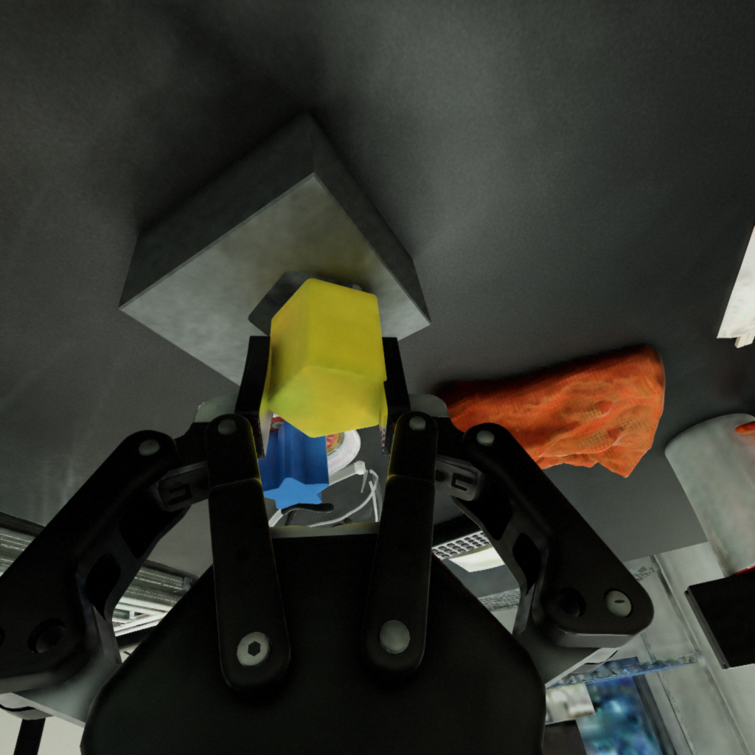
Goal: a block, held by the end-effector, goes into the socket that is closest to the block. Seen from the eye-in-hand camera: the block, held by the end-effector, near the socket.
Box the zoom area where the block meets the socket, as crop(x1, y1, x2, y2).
crop(180, 200, 430, 450)
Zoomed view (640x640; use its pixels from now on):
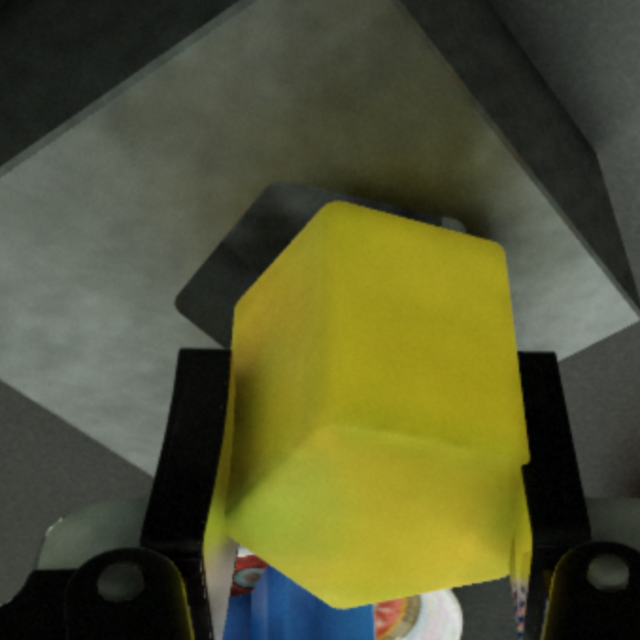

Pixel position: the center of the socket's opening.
(333, 298)

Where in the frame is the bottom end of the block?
(380, 307)

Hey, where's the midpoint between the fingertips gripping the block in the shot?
(371, 402)

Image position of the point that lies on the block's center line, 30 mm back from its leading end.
(384, 466)

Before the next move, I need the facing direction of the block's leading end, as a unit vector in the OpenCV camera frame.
[-0.08, -0.77, 0.63]

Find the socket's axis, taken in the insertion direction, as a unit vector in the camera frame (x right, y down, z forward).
[-0.14, -0.78, 0.61]

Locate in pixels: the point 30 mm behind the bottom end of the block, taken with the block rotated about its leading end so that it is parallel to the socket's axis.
(398, 467)

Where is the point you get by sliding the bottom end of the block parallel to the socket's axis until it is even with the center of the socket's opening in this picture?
(379, 297)

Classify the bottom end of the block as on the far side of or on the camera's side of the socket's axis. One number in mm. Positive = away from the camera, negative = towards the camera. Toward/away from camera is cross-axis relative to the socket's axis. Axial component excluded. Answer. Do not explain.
0.5

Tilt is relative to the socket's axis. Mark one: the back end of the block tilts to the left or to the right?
left

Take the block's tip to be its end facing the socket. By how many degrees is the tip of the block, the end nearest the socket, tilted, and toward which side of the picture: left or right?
4° to the right

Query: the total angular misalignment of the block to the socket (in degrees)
4 degrees
